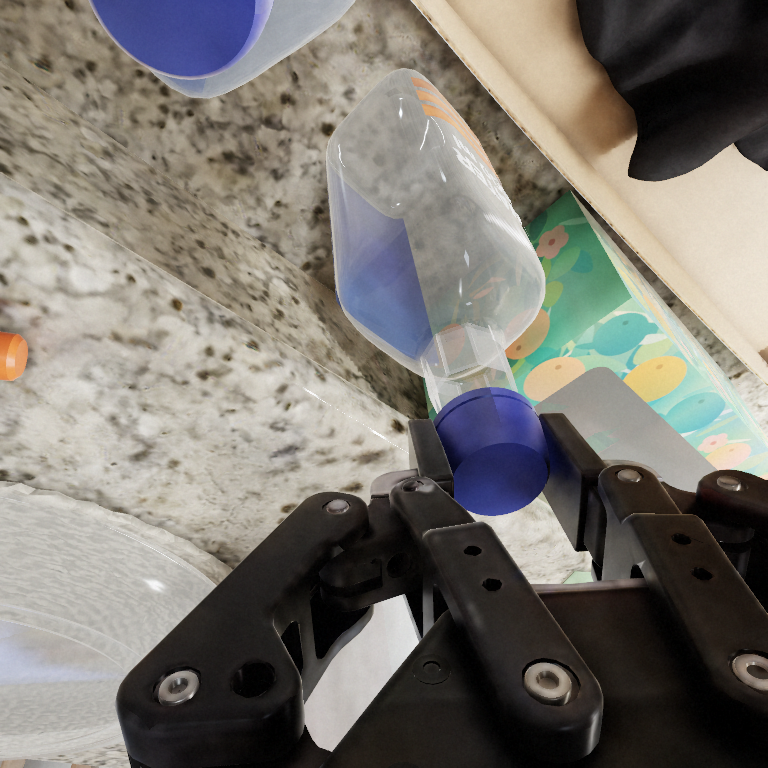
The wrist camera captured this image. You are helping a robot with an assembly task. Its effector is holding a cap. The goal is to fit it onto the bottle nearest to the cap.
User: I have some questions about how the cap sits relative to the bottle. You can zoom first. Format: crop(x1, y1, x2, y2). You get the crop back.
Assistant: crop(350, 320, 560, 530)
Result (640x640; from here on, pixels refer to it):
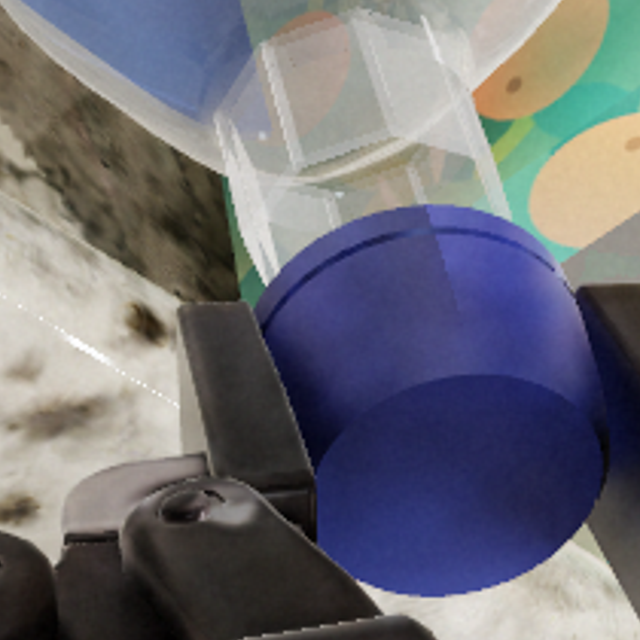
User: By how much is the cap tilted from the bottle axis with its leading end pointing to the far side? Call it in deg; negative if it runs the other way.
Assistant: 12
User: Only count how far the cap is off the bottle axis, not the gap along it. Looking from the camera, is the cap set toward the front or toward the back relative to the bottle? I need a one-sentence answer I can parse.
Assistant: It is set toward the back.
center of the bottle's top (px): (377, 227)
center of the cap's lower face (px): (406, 338)
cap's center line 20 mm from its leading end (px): (453, 478)
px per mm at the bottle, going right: 10.7
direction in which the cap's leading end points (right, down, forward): [-0.06, -0.53, 0.85]
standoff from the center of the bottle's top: 7.0 mm
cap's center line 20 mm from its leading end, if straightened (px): (458, 509)
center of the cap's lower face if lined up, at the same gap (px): (393, 280)
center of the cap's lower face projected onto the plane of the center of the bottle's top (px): (390, 285)
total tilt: 12°
